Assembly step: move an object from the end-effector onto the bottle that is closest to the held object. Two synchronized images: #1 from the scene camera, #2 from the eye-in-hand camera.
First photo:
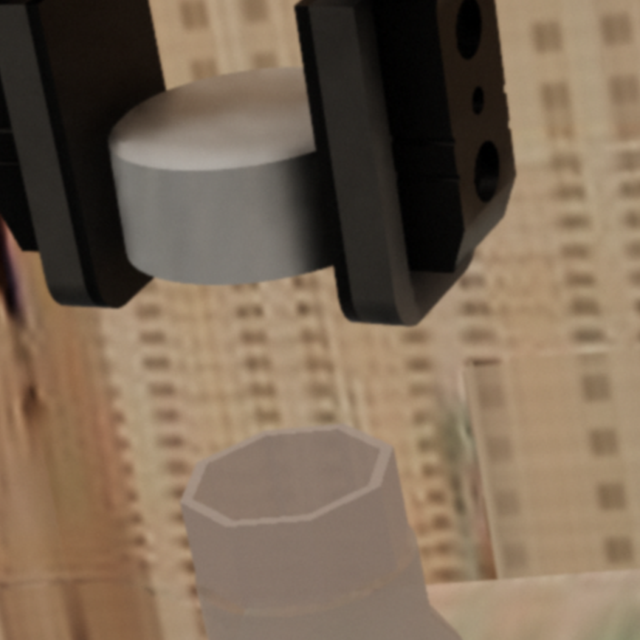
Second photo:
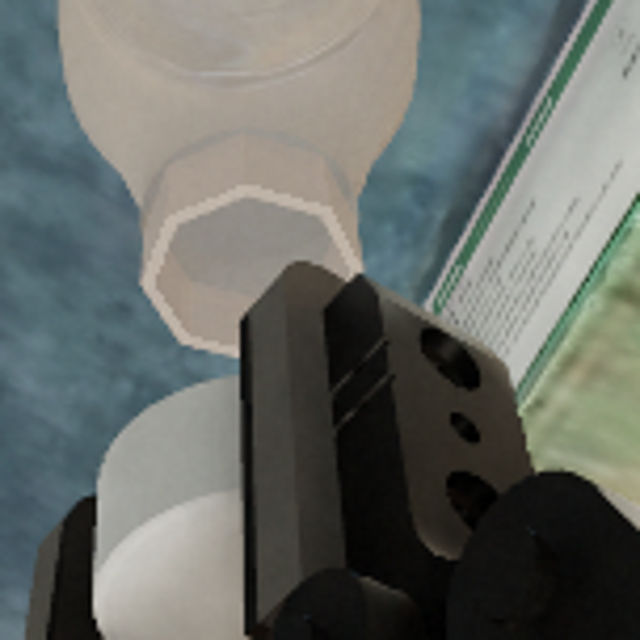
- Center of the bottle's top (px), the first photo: (286, 474)
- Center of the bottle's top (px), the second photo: (252, 277)

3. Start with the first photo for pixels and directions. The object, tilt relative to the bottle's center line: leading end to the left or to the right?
Left
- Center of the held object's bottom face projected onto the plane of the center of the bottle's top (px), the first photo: (311, 469)
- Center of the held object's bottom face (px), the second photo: (259, 487)
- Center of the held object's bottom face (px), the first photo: (263, 231)
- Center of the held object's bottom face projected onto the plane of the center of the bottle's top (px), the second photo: (250, 298)

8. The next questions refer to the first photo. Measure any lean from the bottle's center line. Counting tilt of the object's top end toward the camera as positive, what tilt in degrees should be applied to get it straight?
2°
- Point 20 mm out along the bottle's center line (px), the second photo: (259, 396)

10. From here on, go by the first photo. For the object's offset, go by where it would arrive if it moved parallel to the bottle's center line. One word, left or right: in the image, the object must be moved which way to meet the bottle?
left
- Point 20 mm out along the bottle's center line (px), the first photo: (253, 316)
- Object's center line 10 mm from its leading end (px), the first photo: (250, 145)
